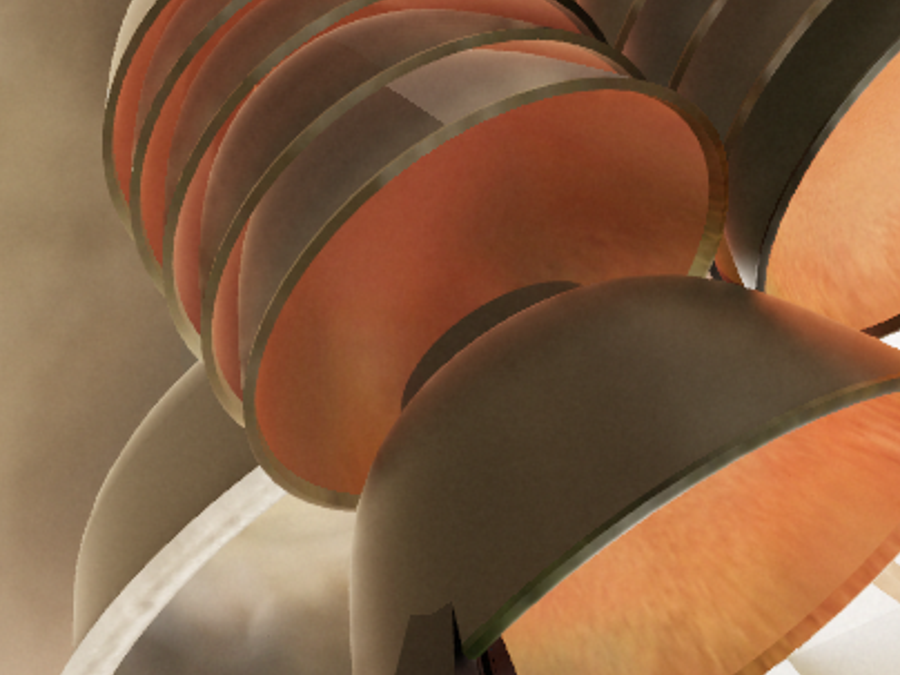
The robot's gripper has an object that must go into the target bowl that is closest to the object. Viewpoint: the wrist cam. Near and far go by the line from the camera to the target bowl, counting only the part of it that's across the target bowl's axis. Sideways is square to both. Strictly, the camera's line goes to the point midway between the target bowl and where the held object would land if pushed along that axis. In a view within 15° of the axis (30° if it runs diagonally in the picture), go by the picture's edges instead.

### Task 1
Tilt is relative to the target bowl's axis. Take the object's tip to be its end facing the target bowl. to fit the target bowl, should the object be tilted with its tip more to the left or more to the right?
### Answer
left

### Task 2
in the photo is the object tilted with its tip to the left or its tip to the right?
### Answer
right

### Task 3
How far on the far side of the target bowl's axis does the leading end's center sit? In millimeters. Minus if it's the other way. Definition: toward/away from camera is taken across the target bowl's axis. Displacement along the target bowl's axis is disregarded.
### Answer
-6

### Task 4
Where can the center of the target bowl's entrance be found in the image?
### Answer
(504,326)

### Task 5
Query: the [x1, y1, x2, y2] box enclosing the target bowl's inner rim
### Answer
[257, 91, 720, 506]

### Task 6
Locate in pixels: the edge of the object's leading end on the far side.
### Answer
(544,414)

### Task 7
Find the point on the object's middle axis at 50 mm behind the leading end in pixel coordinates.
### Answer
(643,562)

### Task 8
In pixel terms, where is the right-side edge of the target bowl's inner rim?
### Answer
(716,159)

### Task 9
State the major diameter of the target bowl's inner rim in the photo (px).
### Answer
540 px

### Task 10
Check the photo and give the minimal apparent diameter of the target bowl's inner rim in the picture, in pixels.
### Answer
309 px

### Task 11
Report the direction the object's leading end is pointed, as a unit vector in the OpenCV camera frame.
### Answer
[-0.44, -0.66, 0.61]

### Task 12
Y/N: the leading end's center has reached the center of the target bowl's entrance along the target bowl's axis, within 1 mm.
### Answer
no

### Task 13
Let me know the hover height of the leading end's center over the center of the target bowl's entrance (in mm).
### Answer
13 mm

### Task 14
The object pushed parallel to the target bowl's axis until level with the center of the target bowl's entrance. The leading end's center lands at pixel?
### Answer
(476,331)

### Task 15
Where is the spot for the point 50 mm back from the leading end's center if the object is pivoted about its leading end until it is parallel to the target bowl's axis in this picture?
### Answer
(652,556)
